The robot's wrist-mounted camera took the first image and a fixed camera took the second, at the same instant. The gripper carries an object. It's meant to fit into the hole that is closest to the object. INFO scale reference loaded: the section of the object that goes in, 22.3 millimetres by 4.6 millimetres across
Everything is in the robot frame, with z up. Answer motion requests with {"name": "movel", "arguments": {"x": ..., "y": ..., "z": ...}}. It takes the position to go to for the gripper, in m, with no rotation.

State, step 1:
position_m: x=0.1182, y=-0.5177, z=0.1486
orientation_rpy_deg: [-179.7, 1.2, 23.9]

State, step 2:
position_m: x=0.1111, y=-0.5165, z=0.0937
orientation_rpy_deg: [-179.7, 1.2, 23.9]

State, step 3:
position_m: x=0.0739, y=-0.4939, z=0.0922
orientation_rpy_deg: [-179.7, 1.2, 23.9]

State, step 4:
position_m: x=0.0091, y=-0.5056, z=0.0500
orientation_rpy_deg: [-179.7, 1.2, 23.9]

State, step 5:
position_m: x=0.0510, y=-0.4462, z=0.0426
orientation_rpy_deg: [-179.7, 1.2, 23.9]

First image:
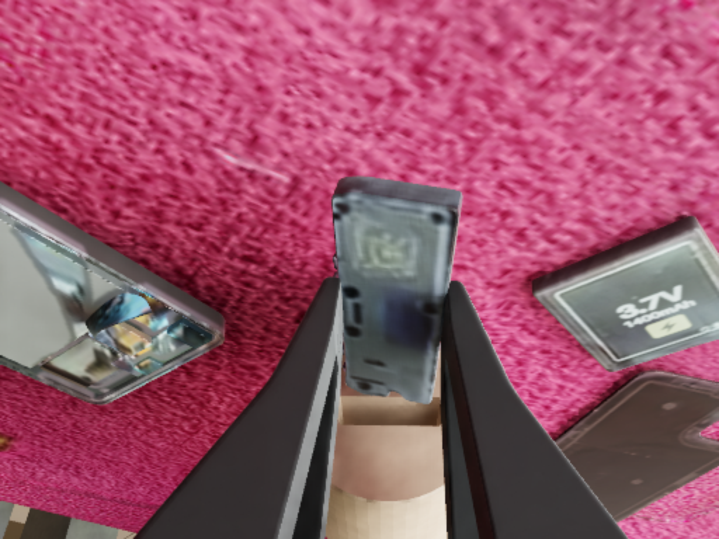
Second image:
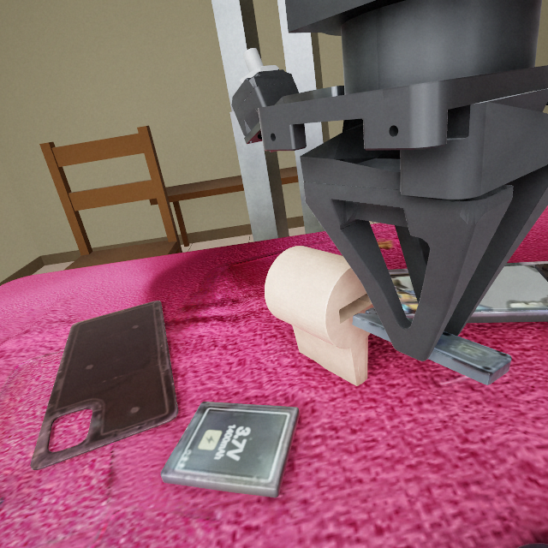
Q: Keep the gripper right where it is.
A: {"name": "movel", "arguments": {"x": 0.0510, "y": -0.4462, "z": 0.0426}}
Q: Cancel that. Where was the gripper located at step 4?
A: x=0.0091, y=-0.5056, z=0.0500
